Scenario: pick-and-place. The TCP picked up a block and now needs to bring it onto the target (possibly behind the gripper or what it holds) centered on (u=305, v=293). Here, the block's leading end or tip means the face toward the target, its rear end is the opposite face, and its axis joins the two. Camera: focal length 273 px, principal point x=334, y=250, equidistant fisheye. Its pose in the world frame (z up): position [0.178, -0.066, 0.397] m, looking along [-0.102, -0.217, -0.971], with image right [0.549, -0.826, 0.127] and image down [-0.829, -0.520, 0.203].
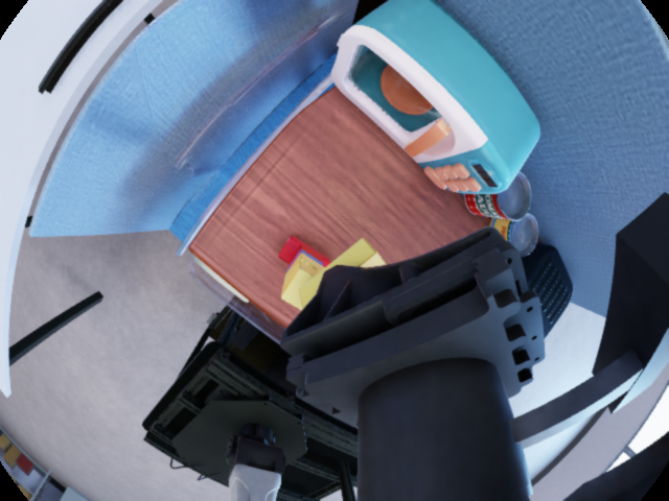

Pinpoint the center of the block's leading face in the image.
x=341, y=276
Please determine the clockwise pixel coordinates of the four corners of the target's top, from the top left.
x=299, y=268, x=331, y=286, x=311, y=316, x=279, y=298
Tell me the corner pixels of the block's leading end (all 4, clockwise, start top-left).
x=297, y=288, x=363, y=236, x=383, y=263, x=322, y=311
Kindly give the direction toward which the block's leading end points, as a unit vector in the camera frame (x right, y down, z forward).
[-0.22, -0.37, 0.90]
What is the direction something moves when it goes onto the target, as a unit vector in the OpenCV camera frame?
[-0.13, -0.20, 0.97]
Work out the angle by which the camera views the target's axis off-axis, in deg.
21°
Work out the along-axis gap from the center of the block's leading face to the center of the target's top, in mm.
10.9 mm
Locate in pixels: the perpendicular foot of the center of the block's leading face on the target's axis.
x=305, y=298
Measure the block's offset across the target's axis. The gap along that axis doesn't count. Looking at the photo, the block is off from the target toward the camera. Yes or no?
Yes
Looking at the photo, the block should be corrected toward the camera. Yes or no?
No
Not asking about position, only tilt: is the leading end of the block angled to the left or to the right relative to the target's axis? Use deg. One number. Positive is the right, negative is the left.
-3
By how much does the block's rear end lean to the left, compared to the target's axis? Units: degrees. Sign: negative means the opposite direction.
-3
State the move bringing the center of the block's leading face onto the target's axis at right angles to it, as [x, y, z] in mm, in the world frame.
[-28.6, 13.6, 0.0]
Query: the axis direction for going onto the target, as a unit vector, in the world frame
[0.00, 0.00, -1.00]
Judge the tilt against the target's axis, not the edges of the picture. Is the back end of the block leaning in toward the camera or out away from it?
away
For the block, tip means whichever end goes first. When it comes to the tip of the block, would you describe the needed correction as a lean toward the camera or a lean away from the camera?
Away
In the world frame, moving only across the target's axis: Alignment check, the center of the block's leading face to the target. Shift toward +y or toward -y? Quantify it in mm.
+y, 13.6 mm
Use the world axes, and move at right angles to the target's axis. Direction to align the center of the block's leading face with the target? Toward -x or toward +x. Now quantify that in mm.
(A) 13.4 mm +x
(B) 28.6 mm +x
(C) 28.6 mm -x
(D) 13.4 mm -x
C
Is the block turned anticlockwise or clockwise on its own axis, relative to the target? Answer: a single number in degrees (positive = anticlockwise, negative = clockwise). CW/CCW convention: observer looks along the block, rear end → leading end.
-17
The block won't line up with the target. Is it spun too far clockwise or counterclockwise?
It's spun 17° too far clockwise.
